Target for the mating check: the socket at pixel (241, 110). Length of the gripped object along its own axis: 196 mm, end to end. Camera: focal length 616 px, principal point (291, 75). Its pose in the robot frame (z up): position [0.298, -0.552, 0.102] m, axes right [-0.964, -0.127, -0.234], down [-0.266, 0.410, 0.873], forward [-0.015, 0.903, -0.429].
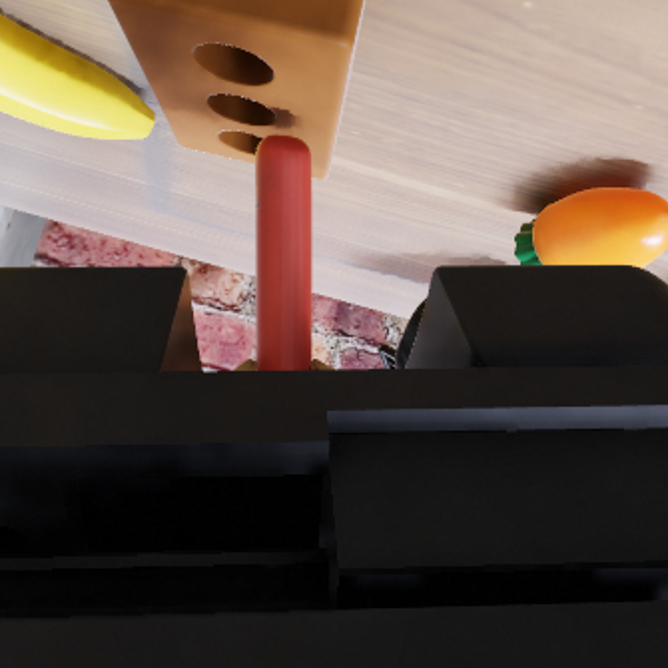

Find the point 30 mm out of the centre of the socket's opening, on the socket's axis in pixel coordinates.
(209, 214)
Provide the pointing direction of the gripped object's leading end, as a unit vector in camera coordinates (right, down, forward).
[0.07, -0.94, 0.35]
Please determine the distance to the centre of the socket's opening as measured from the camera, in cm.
17.3 cm
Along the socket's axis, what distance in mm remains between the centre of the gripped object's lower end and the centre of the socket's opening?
5.2 mm
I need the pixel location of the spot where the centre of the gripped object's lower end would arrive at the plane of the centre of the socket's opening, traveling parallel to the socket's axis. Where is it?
(287, 119)
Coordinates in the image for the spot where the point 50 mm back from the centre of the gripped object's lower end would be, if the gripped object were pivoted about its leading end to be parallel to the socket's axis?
(232, 330)
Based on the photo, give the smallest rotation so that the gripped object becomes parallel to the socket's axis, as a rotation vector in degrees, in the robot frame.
[5, 10, 0]
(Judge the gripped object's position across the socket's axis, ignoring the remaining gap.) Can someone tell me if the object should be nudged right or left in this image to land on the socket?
It should be nudged left.
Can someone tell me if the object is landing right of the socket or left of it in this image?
It's landing right of it.
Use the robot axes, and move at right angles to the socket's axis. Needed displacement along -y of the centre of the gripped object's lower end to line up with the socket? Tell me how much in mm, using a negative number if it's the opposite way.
-2.9
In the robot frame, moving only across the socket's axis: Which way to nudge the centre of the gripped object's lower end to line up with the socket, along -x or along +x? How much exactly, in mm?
+x, 13.1 mm
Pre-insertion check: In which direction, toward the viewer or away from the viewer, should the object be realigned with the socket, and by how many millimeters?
Away from the viewer, 3.0 mm
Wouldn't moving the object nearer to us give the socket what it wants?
No
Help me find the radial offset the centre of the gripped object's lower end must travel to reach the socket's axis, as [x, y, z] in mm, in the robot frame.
[13.1, 2.9, 0.0]
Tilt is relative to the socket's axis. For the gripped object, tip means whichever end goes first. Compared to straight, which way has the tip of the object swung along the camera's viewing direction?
Toward the camera
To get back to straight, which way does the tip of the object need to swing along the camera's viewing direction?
Away from the camera
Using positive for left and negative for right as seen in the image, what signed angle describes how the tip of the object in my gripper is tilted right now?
10.3°
